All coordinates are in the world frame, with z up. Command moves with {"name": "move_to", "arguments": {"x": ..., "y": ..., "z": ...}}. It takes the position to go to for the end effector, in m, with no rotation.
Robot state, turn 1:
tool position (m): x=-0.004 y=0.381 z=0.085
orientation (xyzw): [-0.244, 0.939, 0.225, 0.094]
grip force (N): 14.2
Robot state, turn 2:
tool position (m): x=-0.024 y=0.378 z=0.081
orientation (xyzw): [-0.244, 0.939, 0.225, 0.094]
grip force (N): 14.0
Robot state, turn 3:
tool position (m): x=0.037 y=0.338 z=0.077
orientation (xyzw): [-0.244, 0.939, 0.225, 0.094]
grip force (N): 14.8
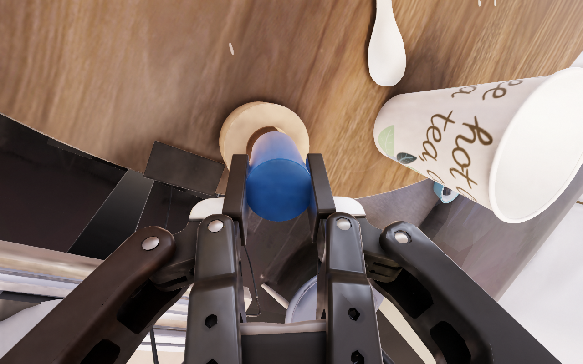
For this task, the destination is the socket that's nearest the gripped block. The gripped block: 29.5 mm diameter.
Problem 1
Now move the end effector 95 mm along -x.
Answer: {"name": "move_to", "arguments": {"x": -0.058, "y": 0.338, "z": 0.077}}
